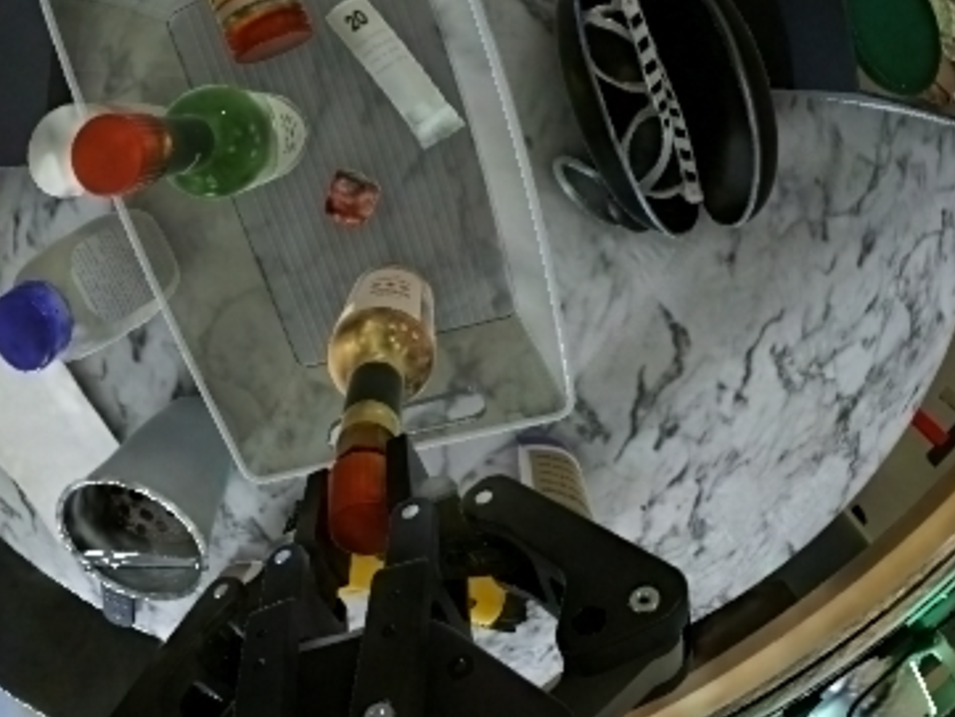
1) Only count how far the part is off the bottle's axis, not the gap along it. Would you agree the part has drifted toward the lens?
No
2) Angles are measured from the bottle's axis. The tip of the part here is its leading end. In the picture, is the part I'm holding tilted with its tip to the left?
Yes
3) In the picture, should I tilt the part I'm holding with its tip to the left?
No
